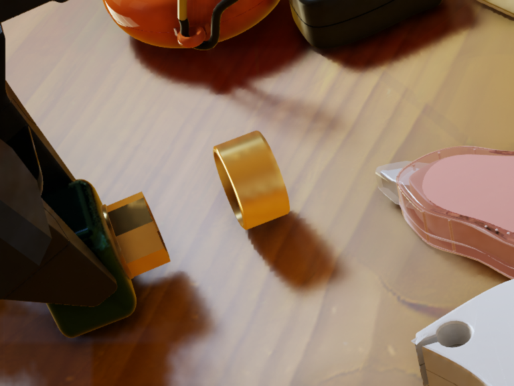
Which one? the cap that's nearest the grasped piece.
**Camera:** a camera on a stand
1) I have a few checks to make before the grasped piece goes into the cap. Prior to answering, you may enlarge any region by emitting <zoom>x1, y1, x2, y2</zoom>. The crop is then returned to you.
<zoom>50, 60, 310, 320</zoom>
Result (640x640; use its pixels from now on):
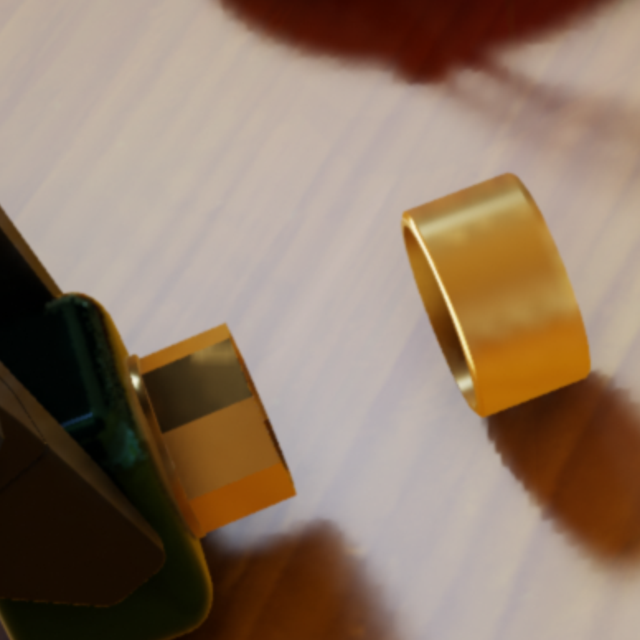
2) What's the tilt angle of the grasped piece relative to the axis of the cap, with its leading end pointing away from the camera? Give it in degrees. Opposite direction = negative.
-4.4
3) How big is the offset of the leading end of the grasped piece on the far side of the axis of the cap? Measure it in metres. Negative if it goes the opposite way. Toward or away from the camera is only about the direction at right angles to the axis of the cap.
-0.0041
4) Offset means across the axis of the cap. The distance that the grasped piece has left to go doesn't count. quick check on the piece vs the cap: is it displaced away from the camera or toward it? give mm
toward the camera, 4.1 mm
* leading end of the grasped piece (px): (263, 407)
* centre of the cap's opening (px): (439, 316)
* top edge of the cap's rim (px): (404, 224)
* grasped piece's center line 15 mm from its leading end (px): (160, 447)
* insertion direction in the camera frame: [0.93, -0.36, 0.13]
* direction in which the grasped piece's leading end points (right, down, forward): [0.93, -0.36, 0.05]
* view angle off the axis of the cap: 83.9°
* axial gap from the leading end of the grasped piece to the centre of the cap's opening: 0.0273 m
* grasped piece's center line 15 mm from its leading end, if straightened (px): (159, 447)
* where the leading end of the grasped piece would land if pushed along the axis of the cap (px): (450, 336)
